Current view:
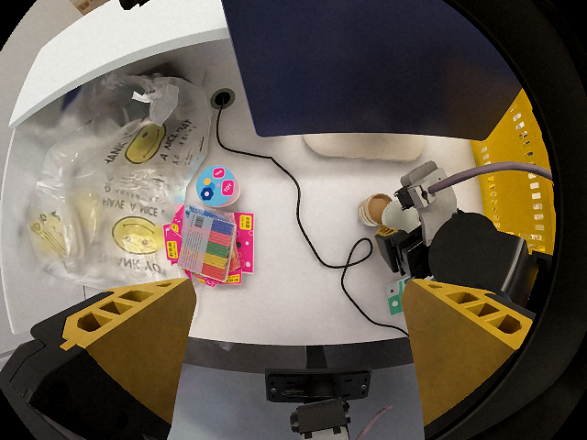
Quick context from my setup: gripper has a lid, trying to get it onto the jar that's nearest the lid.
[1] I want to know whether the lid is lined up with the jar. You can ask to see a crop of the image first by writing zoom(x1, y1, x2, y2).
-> zoom(330, 180, 430, 280)
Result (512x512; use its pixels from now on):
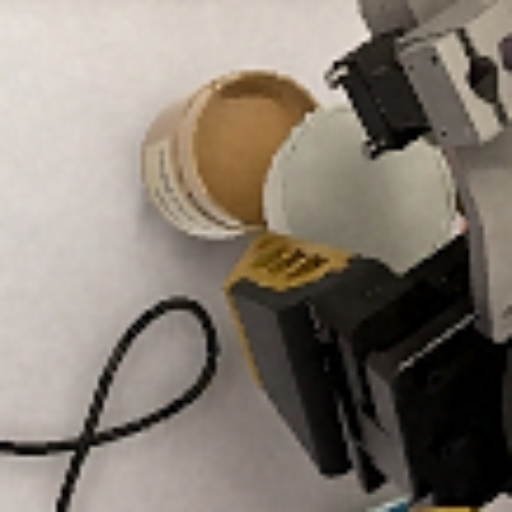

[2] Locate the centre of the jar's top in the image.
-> x=263, y=148

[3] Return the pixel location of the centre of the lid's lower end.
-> x=353, y=205

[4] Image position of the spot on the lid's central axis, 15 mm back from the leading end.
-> x=368, y=191

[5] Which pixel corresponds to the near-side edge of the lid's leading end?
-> x=267, y=225

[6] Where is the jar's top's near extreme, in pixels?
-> x=189, y=162

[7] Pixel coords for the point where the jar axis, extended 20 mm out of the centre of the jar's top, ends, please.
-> x=287, y=141

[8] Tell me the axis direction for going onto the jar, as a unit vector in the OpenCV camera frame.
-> [0.02, 0.05, 1.00]

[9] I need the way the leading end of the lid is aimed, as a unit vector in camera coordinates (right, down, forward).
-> [0.14, 0.27, 0.95]

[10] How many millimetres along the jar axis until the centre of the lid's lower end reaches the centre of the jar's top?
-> Can't tell exactly at this size: about 19 to 57 mm. A closer look would settle it.

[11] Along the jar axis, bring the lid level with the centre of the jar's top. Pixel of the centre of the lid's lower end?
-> x=321, y=209

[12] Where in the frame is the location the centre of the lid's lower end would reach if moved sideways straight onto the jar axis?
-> x=291, y=140

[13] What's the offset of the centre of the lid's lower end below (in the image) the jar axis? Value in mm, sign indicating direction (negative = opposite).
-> 21.7

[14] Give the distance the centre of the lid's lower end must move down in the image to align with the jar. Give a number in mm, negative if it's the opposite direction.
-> -21.7

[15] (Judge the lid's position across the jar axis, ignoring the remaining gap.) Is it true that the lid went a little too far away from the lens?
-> Yes

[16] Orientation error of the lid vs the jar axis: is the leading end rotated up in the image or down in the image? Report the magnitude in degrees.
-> down, 13.8 degrees

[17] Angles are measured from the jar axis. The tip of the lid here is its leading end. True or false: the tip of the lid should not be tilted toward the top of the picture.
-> False

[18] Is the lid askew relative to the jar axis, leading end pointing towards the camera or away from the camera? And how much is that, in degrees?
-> away, 4.8 degrees

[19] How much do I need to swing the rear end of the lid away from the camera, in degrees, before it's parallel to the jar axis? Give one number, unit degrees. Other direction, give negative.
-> 4.8
